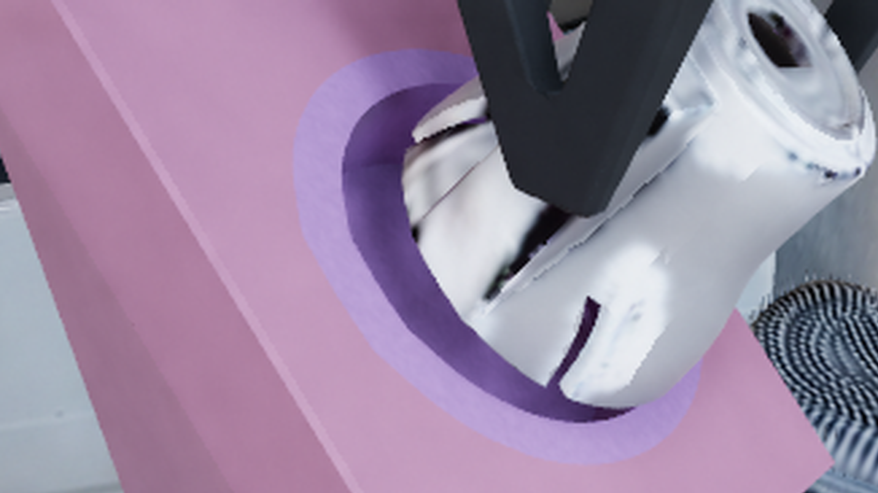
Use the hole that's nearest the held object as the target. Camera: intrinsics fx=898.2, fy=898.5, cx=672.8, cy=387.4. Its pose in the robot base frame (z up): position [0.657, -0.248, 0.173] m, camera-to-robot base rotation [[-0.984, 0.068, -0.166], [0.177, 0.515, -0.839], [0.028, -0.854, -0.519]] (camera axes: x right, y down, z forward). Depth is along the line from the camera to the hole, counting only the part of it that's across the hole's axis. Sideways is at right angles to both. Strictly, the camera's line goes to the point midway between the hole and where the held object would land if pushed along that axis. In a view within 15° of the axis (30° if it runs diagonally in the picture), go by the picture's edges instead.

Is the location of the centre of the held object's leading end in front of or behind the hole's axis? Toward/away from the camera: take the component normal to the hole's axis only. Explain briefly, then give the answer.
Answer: Leading end at (565, 246), hole at (531, 245)
Gap along the axis ≈ 1.5 mm
Pushed straight in, it lands at (561, 251)
Its miss has a component of 17.4 px away from the viewer
Scale that way ≈ 3.56 px/mm
Offset = 17.4 / 3.56 = 4.9 mm
Answer: behind
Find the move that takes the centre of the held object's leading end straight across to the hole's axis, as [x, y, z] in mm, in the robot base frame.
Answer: [5.4, 2.8, 2.5]
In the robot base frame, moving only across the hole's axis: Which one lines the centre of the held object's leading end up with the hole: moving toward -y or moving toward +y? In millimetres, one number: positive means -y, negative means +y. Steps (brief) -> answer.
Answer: Move toward the bottom of the picture ≈ -4.4 mm, along [-0.65, 0.31, -0.69]
Move away from the viewer ≈ -4.9 mm, along [-0.52, -0.85, 0.11]
y: -4.4 × 0.31 + -4.9 × -0.85 = 2.8 mm
Answer: -2.8
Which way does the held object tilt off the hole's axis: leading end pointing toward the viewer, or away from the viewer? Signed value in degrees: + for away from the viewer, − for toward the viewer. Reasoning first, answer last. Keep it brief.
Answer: If it were straight, the held object would be seen about 51° from end-on
It's seen about 51° from end-on
Its back end leans 51 - 51 = 0°
Answer: 0
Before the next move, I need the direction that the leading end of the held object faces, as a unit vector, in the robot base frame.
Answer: [0.57, -0.42, -0.70]
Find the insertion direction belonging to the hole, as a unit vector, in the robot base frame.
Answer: [0.55, -0.43, -0.72]
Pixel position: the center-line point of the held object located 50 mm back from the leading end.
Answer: (762, 72)
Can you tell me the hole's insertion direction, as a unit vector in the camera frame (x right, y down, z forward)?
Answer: [-0.64, 0.43, 0.64]
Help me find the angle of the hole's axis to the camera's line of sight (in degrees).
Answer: 49°
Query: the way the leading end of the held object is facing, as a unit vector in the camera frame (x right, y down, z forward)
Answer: [-0.66, 0.42, 0.62]
